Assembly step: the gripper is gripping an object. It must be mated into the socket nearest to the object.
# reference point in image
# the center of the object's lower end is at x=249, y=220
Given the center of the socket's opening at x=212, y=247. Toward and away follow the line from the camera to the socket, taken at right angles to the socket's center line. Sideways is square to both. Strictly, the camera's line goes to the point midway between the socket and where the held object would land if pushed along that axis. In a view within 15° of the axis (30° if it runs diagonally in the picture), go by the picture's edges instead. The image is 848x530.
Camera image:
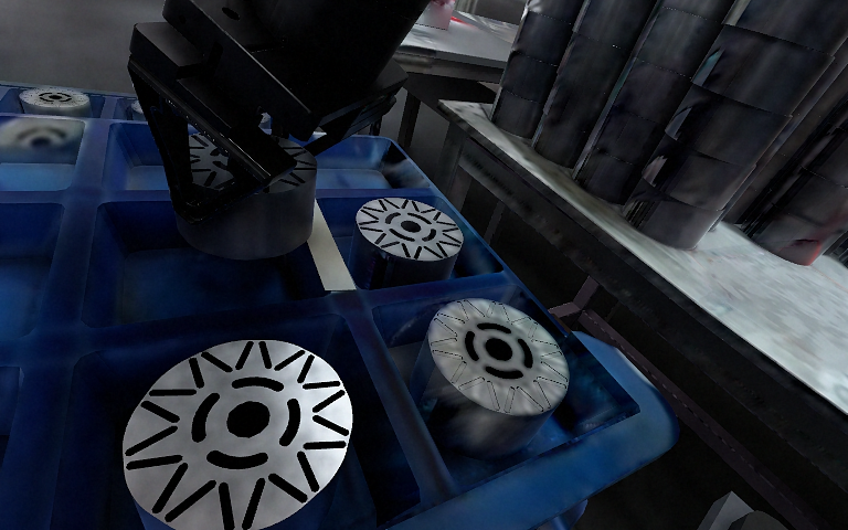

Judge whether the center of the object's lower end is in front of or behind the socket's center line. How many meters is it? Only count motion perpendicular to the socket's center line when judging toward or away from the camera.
behind, 0.020 m
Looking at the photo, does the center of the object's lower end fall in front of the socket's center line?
no
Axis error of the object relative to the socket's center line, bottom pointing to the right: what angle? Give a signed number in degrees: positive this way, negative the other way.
1
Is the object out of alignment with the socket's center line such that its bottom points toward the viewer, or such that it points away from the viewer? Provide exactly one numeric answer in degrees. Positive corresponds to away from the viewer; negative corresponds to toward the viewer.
0
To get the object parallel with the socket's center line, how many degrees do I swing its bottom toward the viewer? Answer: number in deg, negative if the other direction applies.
0
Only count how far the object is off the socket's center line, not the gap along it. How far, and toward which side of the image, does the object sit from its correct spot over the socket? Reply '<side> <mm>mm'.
right 20mm
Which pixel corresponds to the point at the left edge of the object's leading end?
x=176, y=221
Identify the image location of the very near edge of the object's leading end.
x=252, y=259
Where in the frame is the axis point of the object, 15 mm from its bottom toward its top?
x=248, y=199
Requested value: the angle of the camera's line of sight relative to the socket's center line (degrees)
53°
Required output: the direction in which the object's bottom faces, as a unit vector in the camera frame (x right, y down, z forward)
[-0.23, 0.77, 0.60]
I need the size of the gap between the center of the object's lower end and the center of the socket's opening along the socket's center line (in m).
0.005 m
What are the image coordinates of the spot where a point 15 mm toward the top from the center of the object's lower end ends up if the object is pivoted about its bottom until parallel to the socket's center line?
x=248, y=199
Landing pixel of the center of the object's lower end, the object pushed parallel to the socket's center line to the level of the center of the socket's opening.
x=249, y=227
